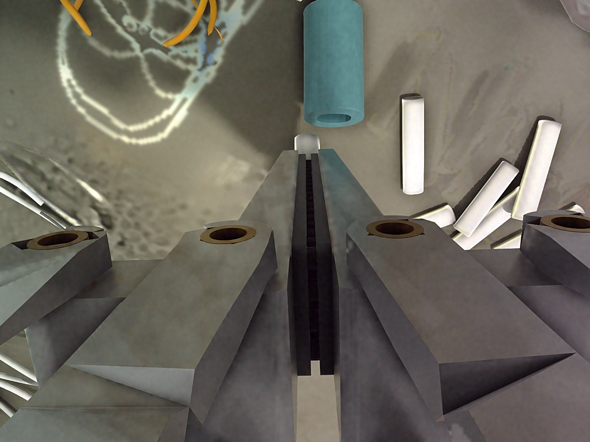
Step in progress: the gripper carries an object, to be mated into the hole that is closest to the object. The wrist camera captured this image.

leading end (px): (306, 137)
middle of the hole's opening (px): (333, 118)
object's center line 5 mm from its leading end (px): (307, 151)
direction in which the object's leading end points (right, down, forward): [-0.03, -0.94, 0.35]
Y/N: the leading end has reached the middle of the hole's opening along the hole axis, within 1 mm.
no
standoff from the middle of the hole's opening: 4.8 mm
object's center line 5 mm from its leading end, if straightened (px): (306, 153)
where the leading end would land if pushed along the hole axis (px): (306, 123)
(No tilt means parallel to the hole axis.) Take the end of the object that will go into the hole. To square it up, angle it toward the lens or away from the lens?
Toward the lens
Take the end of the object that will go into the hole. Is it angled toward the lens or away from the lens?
Away from the lens
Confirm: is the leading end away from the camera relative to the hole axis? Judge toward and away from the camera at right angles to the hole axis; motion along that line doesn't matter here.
yes
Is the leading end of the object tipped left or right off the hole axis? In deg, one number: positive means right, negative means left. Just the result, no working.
-2
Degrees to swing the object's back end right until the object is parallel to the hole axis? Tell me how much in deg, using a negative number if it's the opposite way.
-2
